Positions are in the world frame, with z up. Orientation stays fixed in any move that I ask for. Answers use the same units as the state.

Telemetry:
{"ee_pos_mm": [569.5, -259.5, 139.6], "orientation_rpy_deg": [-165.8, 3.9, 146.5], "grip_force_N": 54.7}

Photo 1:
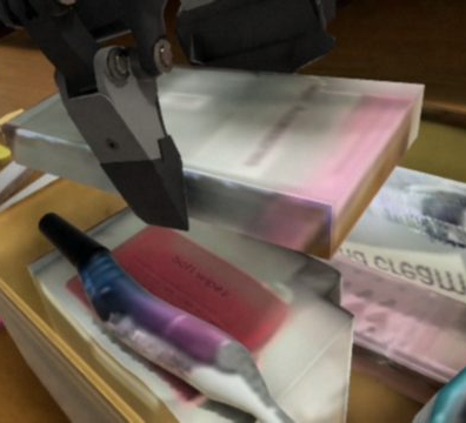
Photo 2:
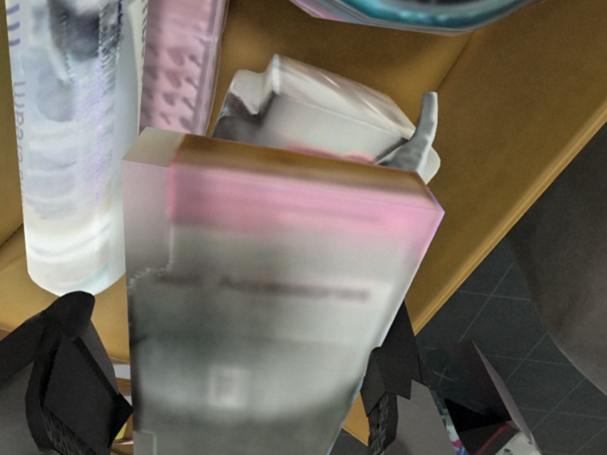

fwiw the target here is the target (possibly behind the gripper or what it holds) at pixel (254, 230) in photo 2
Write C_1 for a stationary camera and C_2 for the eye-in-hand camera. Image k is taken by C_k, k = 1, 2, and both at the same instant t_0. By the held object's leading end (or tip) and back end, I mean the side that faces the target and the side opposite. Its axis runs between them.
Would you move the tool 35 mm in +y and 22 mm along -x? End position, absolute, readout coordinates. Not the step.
[547.5, -224.5, 139.6]

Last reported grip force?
54.7 N
